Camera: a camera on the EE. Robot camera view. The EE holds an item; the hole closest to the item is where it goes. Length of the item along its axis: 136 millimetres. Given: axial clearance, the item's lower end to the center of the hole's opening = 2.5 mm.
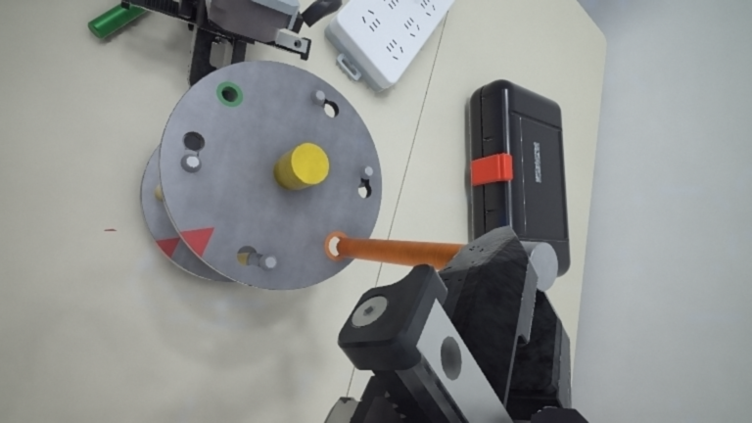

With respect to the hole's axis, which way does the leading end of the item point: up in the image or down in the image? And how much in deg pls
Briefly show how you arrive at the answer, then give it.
Leading end at (342, 246)
50 mm back along its center line: (390, 251)
If it were straight, that would be at (391, 243)
The difference has a component of 7.8 px down in the image
At about 1.97 px/mm, that's 7.8 / 1.97 = 4.0 mm
Its back end leans asin(4.0 / 50) = 5° that way, so its leading end points up in the image
Answer: 5 deg up
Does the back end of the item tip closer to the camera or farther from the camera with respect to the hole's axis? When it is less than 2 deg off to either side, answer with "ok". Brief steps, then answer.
If it were straight, the item would be seen about 30° from end-on
It's seen about 29° from end-on
Its back end leans 30 - 29 = 1° closer to the camera, so its leading end points farther from the camera
Answer: ok
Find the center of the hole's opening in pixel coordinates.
(337, 246)
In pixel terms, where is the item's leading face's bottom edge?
(342, 254)
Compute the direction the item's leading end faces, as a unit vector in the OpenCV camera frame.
[-0.56, 0.03, 0.83]
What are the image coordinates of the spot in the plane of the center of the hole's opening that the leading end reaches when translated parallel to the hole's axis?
(340, 247)
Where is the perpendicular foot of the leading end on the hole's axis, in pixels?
(339, 245)
